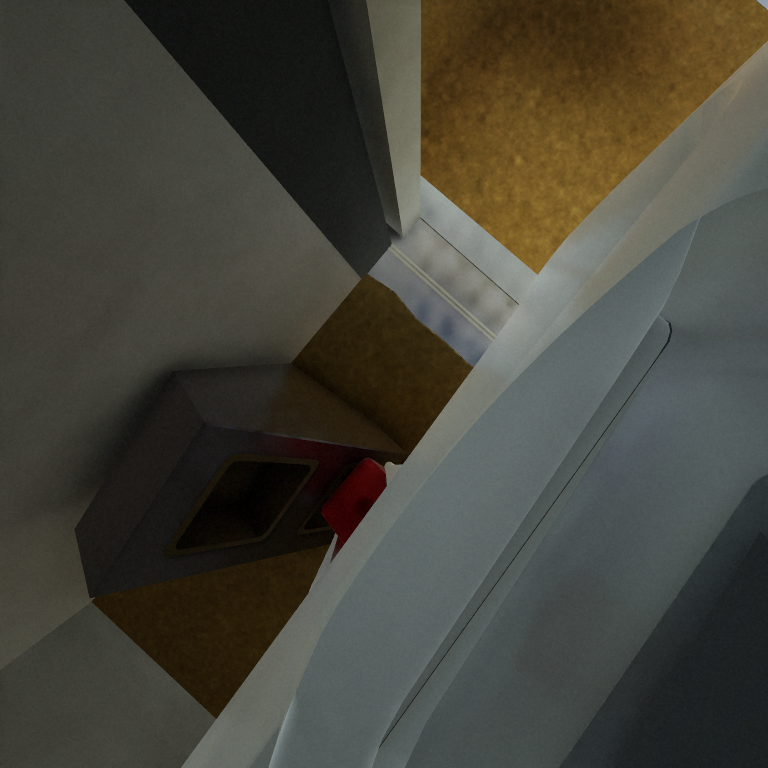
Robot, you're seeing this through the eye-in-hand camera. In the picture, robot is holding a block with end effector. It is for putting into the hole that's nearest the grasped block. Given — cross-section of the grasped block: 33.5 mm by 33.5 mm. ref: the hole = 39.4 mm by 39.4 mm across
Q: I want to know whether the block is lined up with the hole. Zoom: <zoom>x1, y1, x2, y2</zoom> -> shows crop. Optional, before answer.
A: <zoom>300, 420, 470, 590</zoom>
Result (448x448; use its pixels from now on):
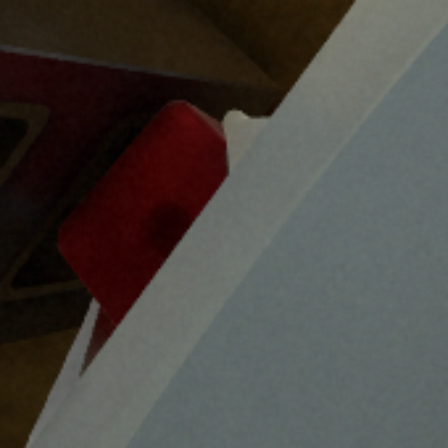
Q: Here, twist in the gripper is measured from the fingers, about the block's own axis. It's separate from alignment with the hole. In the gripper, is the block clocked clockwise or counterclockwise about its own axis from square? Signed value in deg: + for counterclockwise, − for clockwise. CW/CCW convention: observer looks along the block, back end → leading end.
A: -6
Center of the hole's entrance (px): (126, 205)
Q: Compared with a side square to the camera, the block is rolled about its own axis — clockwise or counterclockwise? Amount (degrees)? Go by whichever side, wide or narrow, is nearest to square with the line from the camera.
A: 12° counterclockwise
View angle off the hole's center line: 66°
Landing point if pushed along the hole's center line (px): (135, 163)
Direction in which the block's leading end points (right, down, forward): [-0.64, -0.50, 0.59]
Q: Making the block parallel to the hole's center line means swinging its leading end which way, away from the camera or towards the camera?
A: Towards
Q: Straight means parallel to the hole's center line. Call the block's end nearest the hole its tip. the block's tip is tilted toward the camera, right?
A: no
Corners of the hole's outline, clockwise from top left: (124, 125), (232, 132), (128, 271), (3, 291)
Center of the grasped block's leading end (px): (151, 181)
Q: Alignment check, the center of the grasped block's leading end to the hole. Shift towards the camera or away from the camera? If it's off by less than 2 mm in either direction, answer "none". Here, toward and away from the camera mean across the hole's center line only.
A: Away
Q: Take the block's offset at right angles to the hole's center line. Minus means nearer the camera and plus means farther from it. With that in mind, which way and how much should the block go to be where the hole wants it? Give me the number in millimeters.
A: +11.8 mm
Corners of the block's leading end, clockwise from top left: (170, 90), (241, 135), (134, 260), (44, 235)
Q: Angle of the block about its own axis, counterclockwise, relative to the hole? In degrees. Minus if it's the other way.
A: -13
